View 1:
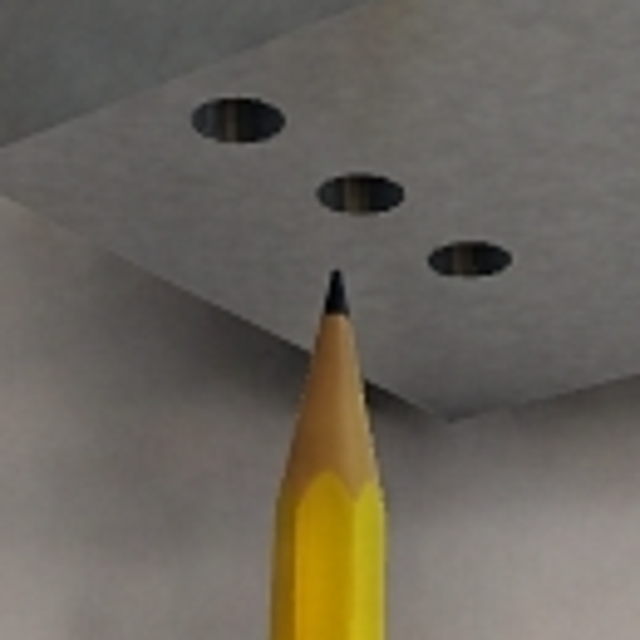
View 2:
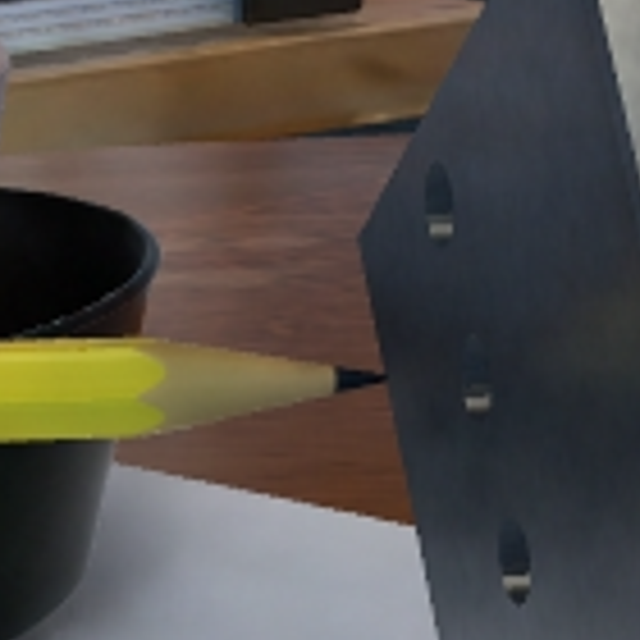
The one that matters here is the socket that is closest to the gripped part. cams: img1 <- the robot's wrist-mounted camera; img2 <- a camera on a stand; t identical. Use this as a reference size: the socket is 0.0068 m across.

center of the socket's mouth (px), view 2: (476, 378)
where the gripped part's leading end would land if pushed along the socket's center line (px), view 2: (468, 369)
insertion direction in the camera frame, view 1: [0.01, -0.88, 0.47]
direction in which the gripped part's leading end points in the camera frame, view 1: [0.03, -0.85, 0.53]
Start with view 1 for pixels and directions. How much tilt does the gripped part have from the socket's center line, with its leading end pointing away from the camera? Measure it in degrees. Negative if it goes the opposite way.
4
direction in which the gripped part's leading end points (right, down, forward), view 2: [0.99, -0.04, 0.11]
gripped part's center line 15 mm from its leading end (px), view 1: (331, 453)
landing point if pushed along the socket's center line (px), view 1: (337, 193)
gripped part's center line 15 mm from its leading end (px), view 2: (194, 384)
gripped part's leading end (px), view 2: (388, 378)
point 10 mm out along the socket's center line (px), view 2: (347, 392)
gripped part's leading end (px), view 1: (336, 268)
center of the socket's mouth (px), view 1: (360, 194)
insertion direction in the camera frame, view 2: [0.99, -0.11, 0.11]
